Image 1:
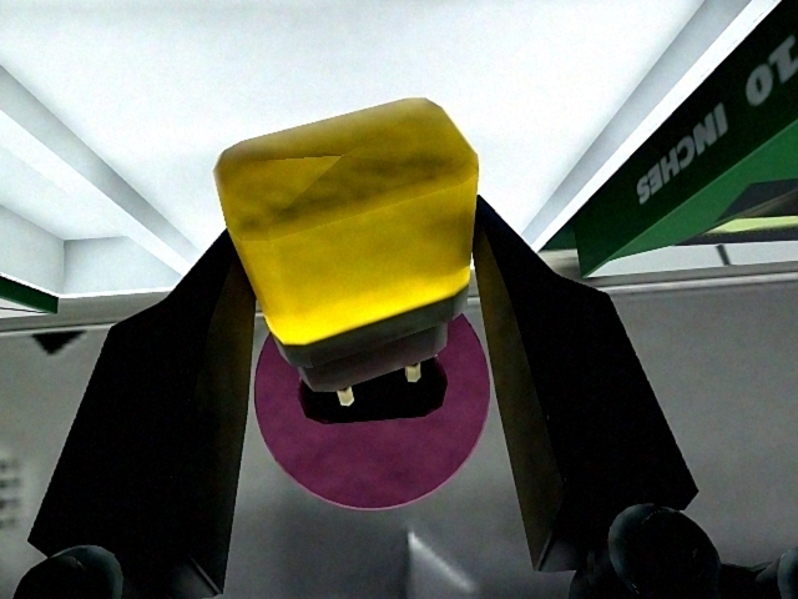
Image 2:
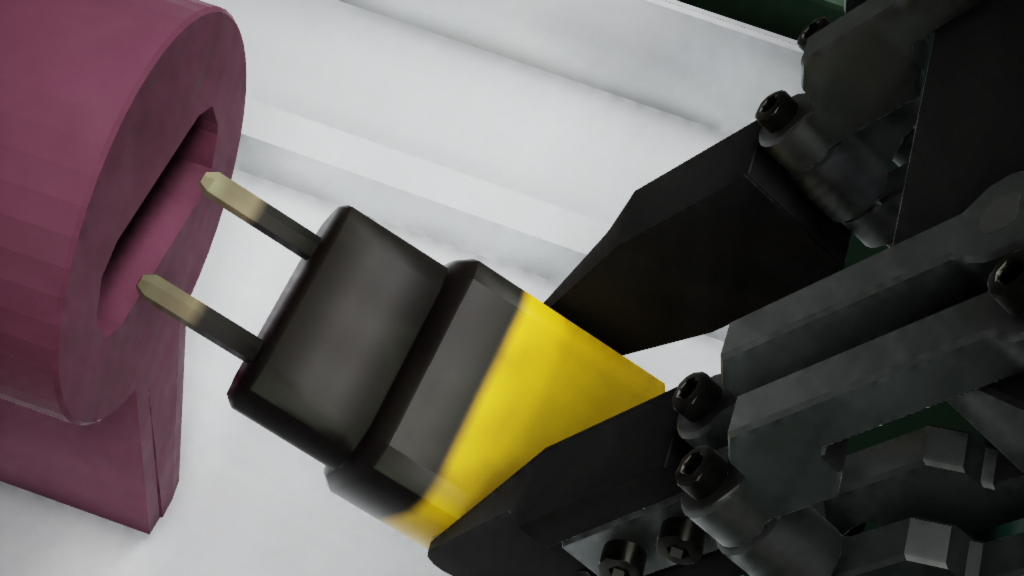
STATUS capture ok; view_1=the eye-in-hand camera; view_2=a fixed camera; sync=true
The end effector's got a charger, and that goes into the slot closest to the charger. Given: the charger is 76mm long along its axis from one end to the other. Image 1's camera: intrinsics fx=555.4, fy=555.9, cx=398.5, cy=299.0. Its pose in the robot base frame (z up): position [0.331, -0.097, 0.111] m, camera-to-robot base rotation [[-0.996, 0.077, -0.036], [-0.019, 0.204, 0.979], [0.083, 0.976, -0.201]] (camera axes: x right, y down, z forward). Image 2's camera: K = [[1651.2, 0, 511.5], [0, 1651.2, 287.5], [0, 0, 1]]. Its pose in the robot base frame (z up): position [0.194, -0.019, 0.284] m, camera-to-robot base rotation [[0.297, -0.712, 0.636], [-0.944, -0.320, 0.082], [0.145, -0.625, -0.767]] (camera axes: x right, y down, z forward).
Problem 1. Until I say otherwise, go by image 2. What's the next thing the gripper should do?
Swing the charger's rear end 14° toward the top of the picture and 21° to the near side, pivoting on its leading end. Move the charger 2 mm to the far side. Then guide it straight in.
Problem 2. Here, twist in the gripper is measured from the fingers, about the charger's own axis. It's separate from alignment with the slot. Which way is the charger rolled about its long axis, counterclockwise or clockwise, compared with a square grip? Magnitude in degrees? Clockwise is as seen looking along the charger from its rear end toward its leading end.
16° counterclockwise
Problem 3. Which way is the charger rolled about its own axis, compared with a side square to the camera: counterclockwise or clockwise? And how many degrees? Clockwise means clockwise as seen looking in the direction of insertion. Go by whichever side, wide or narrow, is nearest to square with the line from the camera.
21° clockwise
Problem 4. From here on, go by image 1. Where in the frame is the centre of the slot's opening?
[372, 385]
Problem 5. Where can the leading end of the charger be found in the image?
[380, 390]
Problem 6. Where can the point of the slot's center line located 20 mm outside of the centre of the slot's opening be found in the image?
[370, 381]
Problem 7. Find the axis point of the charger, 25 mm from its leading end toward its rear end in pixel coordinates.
[372, 338]
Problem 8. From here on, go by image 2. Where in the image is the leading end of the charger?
[171, 228]
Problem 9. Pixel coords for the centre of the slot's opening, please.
[160, 219]
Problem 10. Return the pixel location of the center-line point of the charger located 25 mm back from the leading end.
[320, 322]
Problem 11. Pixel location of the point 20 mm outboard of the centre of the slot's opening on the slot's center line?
[292, 264]
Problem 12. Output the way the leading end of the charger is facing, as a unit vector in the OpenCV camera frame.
[-0.81, -0.53, -0.26]
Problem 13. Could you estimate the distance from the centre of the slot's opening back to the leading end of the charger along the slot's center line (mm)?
3
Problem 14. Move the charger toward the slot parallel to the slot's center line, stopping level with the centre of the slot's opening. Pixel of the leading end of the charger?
[154, 222]
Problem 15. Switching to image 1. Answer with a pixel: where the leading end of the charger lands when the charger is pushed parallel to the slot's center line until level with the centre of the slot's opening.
[380, 390]
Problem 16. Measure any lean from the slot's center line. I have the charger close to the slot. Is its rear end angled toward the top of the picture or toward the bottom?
Top
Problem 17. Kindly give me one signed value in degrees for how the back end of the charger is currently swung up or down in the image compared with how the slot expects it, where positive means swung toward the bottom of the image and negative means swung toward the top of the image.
-24°
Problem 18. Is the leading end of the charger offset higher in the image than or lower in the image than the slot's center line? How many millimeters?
1 mm lower
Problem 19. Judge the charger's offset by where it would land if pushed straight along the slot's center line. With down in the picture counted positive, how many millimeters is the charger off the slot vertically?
1 mm
